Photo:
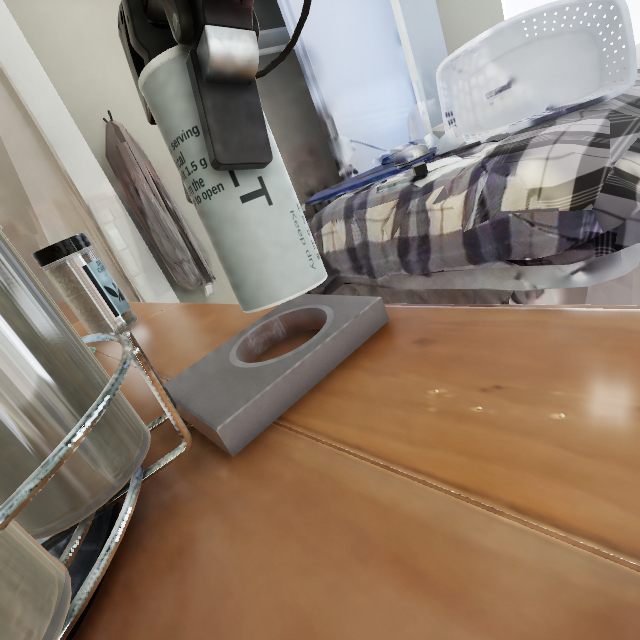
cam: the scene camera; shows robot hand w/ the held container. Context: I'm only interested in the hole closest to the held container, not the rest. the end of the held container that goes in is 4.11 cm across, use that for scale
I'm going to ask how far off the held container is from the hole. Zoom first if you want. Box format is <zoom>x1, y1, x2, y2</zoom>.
<zoom>130, 130, 420, 420</zoom>
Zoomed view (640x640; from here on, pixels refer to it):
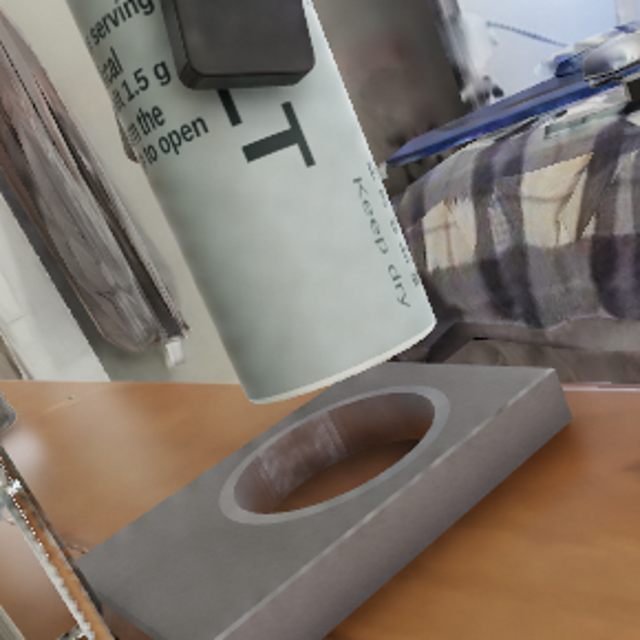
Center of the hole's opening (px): (333, 448)
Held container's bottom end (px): (343, 363)
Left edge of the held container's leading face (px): (249, 403)
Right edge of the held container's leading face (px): (435, 324)
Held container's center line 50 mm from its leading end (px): (239, 121)
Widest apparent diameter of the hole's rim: 221 px
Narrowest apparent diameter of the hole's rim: 81 px
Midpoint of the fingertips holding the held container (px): (211, 130)
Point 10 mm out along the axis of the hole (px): (313, 406)
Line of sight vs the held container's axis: 82°
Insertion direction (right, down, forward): [0.37, 0.85, 0.38]
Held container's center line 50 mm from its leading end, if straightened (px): (231, 121)
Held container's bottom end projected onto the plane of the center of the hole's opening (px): (372, 426)
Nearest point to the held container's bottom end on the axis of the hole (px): (302, 385)
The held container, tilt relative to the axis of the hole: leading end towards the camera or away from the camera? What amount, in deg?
Towards, 9°
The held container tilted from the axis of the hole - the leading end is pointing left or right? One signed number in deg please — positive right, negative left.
-2
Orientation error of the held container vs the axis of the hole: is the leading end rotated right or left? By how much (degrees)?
Left, 2°
